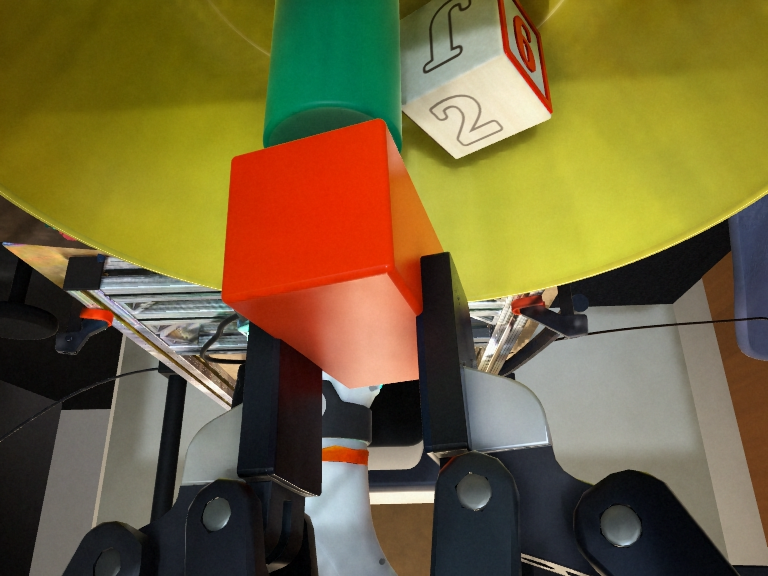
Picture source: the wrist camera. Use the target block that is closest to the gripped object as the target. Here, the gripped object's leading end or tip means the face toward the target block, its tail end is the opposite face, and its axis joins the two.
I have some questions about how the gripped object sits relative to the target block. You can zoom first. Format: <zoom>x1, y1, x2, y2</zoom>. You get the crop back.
<zoom>180, 50, 520, 390</zoom>
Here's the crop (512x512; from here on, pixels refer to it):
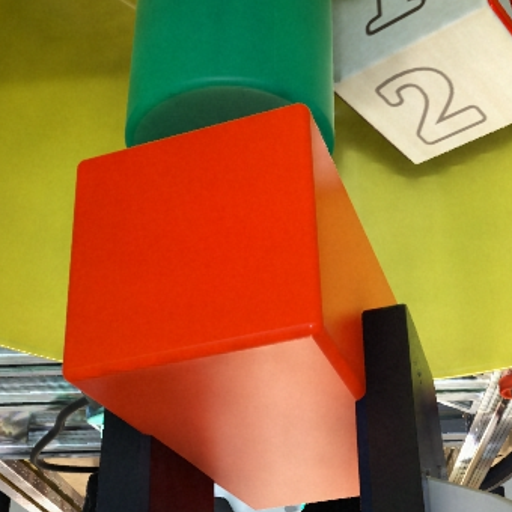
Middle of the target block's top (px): (230, 153)
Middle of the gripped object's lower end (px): (270, 251)
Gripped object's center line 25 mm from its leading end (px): (278, 413)
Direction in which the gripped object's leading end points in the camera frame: [-0.06, -0.91, 0.42]
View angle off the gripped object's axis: 58.3°
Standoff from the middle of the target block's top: 8.5 mm
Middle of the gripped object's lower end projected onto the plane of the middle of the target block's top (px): (270, 201)
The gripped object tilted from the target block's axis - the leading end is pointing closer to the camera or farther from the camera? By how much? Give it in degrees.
Farther, 2.3°
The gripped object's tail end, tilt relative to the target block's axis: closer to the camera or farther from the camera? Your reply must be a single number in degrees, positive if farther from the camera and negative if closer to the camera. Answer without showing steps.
-2.3
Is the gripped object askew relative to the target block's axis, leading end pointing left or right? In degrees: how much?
Left, 2.4°
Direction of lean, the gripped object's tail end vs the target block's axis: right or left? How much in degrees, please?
Right, 2.4°
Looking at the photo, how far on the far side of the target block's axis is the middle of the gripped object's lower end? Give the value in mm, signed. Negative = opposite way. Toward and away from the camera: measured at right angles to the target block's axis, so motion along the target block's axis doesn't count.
+11.7
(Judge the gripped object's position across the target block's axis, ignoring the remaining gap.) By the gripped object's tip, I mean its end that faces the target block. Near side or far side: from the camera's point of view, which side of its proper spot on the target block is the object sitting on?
Far side
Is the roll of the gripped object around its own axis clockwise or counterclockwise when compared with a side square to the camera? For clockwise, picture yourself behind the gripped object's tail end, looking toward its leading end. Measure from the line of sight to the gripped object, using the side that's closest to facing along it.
Counterclockwise
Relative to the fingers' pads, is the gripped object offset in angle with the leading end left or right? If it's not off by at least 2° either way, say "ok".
ok
